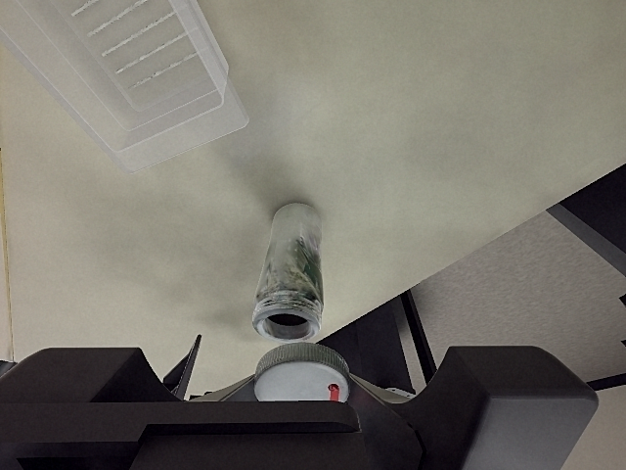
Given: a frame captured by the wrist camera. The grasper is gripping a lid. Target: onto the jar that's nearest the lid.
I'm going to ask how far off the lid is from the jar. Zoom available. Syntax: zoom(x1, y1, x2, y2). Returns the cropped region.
zoom(220, 260, 430, 470)
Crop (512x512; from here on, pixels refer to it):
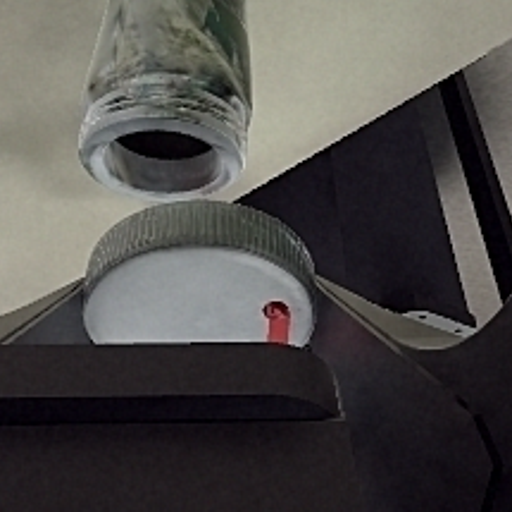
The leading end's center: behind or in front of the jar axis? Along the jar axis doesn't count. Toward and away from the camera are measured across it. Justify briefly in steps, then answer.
Leading end at (201, 274), jar at (162, 163)
Gap along the axis ≈ 28.1 mm
Pushed straight on, it lands at (206, 162)
Its miss has a component of 4.6 px toward the viewer
Scale that way ≈ 1.92 px/mm
Offset = 4.6 / 1.92 = 2.4 mm
Answer: In front
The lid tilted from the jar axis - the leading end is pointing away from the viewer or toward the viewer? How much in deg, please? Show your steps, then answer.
Leading end at (201, 274)
10 mm back along its center line: (199, 318)
If it were straight, that would be at (198, 323)
The difference has a component of 3.6 px toward the viewer
At about 1.59 px/mm, that's 3.6 / 1.59 = 2.3 mm
Its rear end leans asin(2.3 / 10) = 13° that way, so its leading end points away from the viewer
Answer: 13 degrees away
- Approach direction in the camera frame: [0.02, -0.65, 0.76]
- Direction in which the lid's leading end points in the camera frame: [0.00, -0.46, 0.89]
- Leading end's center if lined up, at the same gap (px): (150, 275)
